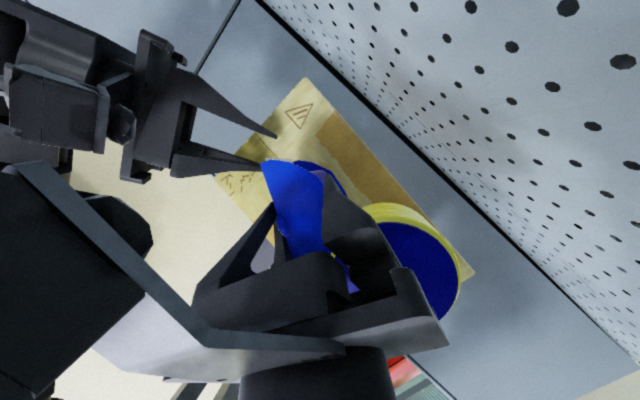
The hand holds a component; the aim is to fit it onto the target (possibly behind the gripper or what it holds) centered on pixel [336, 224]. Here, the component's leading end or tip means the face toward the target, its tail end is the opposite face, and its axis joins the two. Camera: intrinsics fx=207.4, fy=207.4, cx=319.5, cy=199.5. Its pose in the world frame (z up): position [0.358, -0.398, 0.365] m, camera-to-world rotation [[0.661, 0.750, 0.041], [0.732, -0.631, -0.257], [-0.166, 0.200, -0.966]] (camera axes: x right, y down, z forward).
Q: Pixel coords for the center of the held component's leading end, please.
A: [335, 230]
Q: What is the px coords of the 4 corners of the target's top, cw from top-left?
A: [305, 76], [476, 275], [360, 342], [212, 179]
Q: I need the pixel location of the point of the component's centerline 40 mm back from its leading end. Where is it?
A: [327, 246]
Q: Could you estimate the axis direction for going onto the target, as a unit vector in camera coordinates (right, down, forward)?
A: [0.17, -0.20, 0.97]
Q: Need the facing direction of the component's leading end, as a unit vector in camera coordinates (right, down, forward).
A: [0.22, -0.18, 0.96]
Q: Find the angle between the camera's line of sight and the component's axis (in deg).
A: 20°
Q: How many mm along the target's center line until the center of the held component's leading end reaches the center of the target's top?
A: Hard to tell from this far: probably 11 to 34 mm. A closer look would settle it.
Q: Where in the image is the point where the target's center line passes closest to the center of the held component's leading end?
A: [334, 229]
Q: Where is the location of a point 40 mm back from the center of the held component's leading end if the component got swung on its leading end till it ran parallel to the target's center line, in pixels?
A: [330, 247]
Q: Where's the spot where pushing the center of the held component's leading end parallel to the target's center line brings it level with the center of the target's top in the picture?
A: [336, 224]
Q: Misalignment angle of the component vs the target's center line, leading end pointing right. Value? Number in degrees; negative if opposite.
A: +4
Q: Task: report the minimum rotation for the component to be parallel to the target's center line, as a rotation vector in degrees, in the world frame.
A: [-2, 3, 0]
